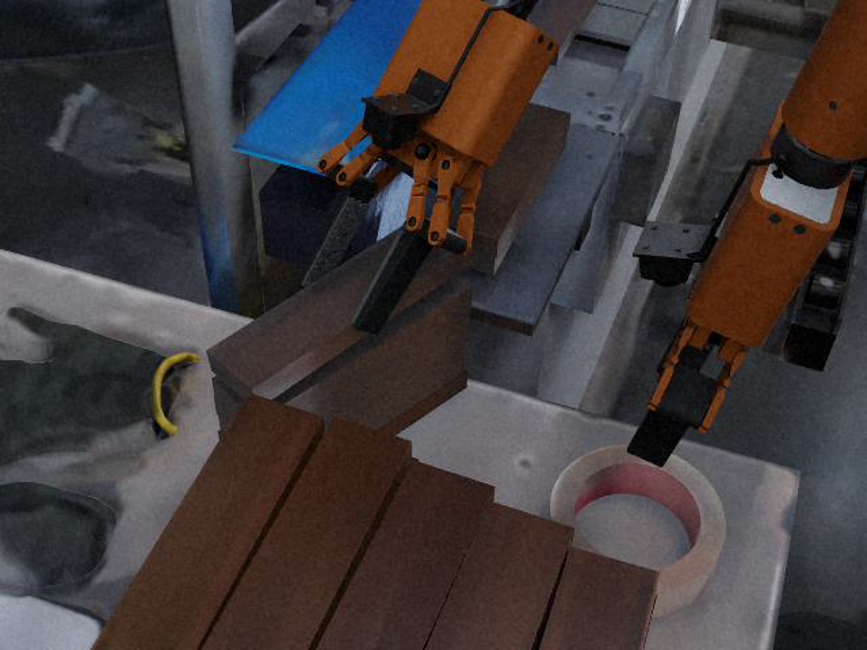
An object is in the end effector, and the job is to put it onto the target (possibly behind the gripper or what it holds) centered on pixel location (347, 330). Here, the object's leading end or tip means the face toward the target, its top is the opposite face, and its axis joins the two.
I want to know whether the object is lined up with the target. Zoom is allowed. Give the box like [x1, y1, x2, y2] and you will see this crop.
[130, 100, 640, 610]
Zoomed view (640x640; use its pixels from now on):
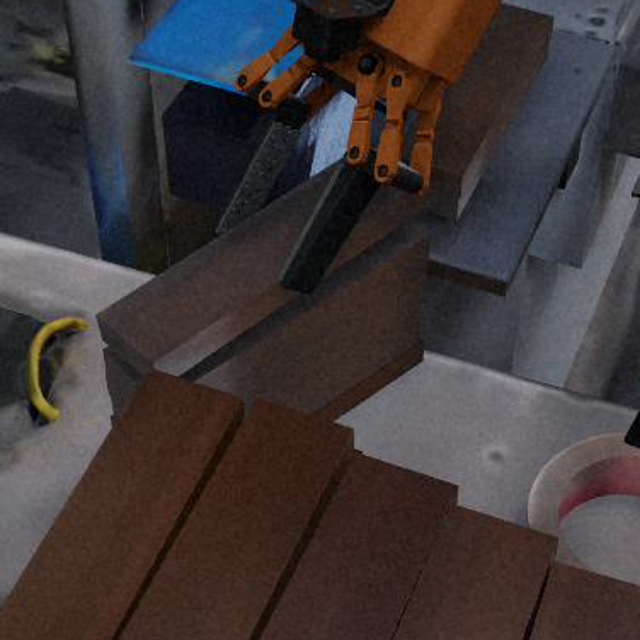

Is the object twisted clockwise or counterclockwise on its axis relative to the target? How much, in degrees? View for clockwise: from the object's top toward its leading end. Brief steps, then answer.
Across its leading end, its midline runs from (130, 364) to (400, 184)
Matched to the target, that would run from (128, 362) to (402, 186)
So it's rolled about 1° counterclockwise
Final answer: Counterclockwise, 1°

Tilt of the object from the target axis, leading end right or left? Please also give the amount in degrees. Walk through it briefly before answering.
Leading end at (272, 269)
10 mm back along its center line: (270, 255)
If it were straight, that would be at (272, 255)
The difference has a component of 1.7 px left
At about 2.05 px/mm, that's 1.7 / 2.05 = 0.8 mm
Its top leans asin(0.8 / 10) = 5° that way, so its leading end points right
Final answer: Right, 5°

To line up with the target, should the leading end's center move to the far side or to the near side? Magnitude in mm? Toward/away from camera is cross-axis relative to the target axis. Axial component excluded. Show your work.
Leading end at (272, 269), target at (273, 289)
Gap along the axis ≈ 14.4 mm
Pushed straight on, it lands at (273, 289)
Its miss has a component of 0.4 px to the near side
Scale that way ≈ 1.44 px/mm
Offset = 0.4 / 1.44 = 0.3 mm
Final answer: Far side, 0.3 mm

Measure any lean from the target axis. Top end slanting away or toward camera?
away

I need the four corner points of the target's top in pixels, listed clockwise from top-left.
(101, 349), (373, 189), (431, 234), (157, 404)

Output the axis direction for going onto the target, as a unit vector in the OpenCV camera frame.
[-0.03, 0.70, 0.72]

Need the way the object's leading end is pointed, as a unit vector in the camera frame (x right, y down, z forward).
[0.06, 0.71, 0.70]

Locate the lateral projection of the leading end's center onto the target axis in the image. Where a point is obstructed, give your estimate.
(272, 269)

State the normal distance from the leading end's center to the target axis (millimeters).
0.3 mm
